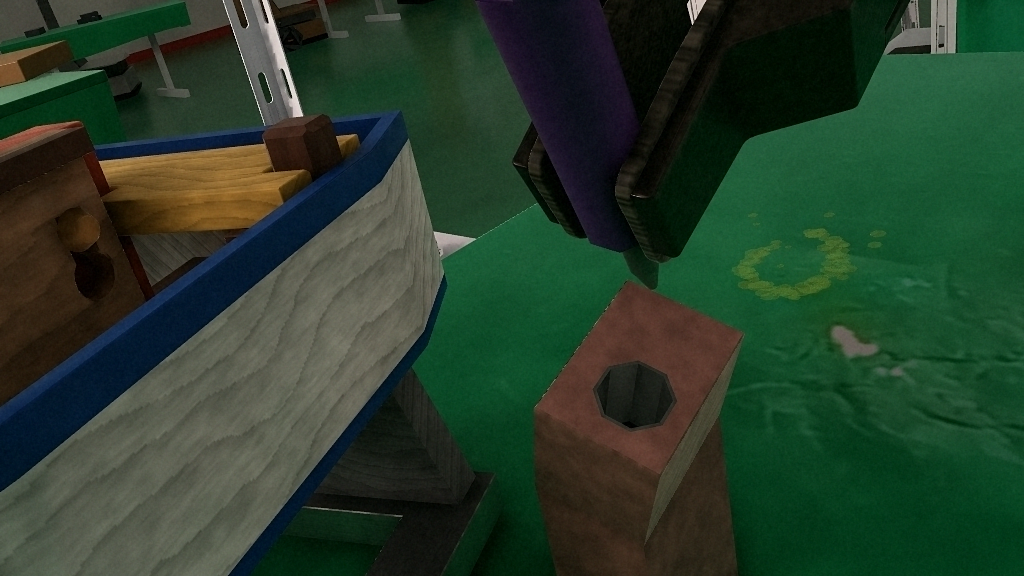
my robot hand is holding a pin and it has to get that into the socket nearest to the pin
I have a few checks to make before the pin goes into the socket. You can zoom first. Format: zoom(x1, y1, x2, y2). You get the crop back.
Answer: zoom(370, 0, 920, 550)
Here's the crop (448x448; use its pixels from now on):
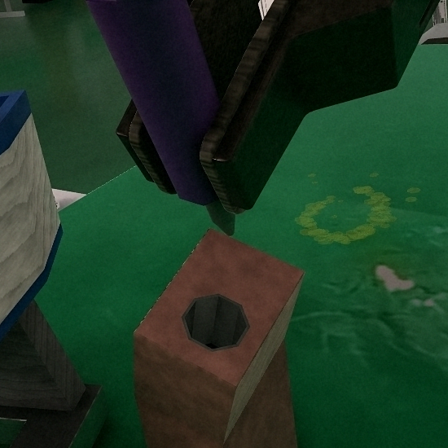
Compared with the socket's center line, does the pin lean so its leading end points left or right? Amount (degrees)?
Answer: right, 17°
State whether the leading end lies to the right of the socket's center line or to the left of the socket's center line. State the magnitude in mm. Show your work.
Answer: Leading end at x=230, y=232, socket at x=215, y=321
Gap along the axis ≈ 31.5 mm
Pushed straight in, it lands at x=215, y=323
Its miss has a component of 0.3 px right
Scale that way ≈ 4.65 px/mm
Offset = 0.3 / 4.65 = 0.1 mm
=> right, 0.1 mm
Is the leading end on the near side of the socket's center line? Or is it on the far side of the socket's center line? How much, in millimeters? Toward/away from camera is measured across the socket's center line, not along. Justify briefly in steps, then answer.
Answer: Leading end at x=230, y=232, socket at x=215, y=321
Gap along the axis ≈ 31.5 mm
Pushed straight in, it lands at x=215, y=323
Its miss has a component of 1.7 px to the near side
Scale that way ≈ 3.91 px/mm
Offset = 1.7 / 3.91 = 0.4 mm
=> near side, 0.4 mm
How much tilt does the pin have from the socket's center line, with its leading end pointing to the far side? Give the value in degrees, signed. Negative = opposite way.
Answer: 9
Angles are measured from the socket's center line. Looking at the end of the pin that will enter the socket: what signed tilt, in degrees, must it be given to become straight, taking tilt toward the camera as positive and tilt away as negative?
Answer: 9°
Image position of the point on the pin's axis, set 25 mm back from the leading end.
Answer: x=195, y=147
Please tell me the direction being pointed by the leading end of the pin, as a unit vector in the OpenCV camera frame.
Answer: [0.34, 0.52, 0.78]
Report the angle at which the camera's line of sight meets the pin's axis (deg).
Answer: 34°
